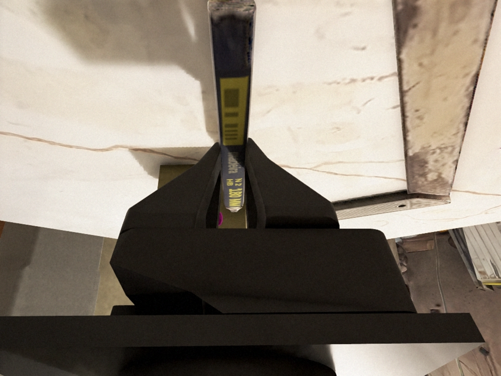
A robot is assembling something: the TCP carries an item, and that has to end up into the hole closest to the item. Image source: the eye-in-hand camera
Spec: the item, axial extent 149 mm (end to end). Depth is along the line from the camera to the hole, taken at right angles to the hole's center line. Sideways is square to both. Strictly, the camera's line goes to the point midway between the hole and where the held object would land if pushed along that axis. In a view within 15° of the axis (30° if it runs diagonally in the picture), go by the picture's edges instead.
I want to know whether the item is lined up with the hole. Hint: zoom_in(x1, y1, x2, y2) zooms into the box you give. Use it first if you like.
zoom_in(170, 140, 290, 260)
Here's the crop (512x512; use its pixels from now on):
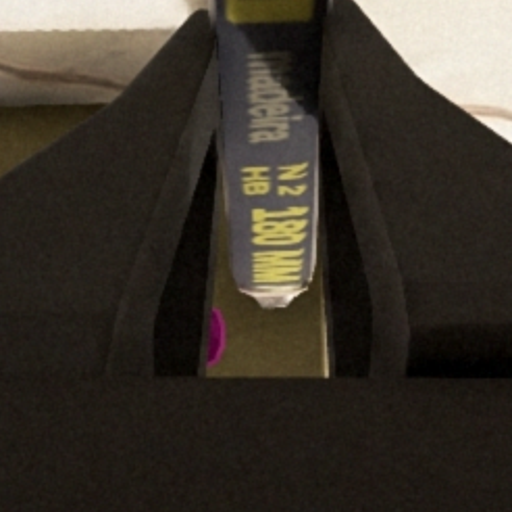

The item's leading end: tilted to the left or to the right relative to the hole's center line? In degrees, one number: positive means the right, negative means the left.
-6

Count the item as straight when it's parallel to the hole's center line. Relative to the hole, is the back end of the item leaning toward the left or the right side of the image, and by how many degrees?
Toward the right side, 6 degrees
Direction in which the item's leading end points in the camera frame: [-0.05, 0.45, 0.89]

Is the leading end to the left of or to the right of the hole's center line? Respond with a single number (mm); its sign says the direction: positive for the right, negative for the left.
18.0
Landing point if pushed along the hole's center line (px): (278, 318)
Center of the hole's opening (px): (174, 337)

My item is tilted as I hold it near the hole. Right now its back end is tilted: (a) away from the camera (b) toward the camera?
a

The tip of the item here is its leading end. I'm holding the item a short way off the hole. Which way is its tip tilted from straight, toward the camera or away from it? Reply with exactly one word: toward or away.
toward
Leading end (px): (274, 304)
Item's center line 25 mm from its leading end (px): (273, 241)
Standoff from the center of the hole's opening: 8.2 mm
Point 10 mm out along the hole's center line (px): (165, 319)
